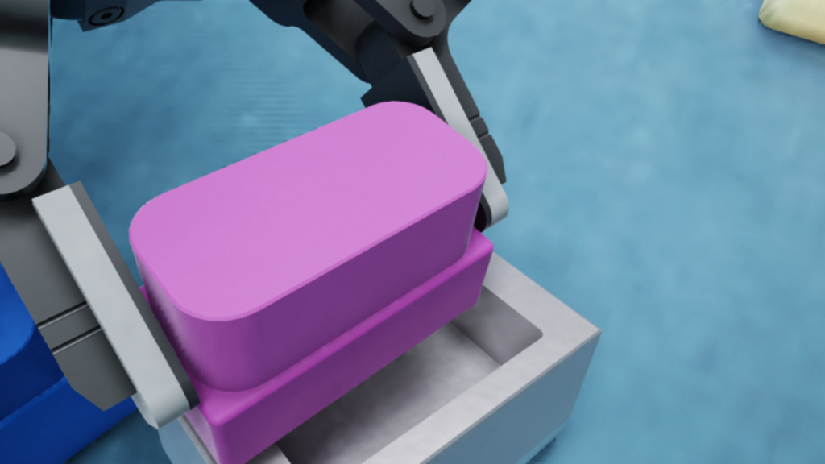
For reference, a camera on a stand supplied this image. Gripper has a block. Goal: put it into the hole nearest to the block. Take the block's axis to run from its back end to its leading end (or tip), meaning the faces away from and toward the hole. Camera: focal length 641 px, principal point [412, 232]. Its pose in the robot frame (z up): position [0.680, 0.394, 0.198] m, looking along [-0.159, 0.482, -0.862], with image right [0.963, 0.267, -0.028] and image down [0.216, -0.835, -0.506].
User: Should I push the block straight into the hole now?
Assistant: Not yet. Tilt the block's back end 9° away from the camera, pivoting on its leading end. Shift the block 16 mm right and 1 mm away from the camera. Then slide it straight in.
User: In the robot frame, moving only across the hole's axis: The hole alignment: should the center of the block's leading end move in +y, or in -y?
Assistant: +y
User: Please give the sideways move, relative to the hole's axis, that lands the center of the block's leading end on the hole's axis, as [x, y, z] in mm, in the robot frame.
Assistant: [14.8, 5.1, -2.0]
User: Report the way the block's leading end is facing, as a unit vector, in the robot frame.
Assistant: [-0.08, -0.24, -0.97]
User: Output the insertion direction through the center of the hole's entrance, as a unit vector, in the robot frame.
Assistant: [0.00, -0.37, -0.93]
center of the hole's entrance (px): [395, 355]
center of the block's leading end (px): [322, 324]
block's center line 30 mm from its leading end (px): [323, 226]
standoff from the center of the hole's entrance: 10 mm
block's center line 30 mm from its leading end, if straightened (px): [320, 208]
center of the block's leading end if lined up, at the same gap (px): [398, 323]
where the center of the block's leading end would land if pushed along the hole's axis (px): [323, 357]
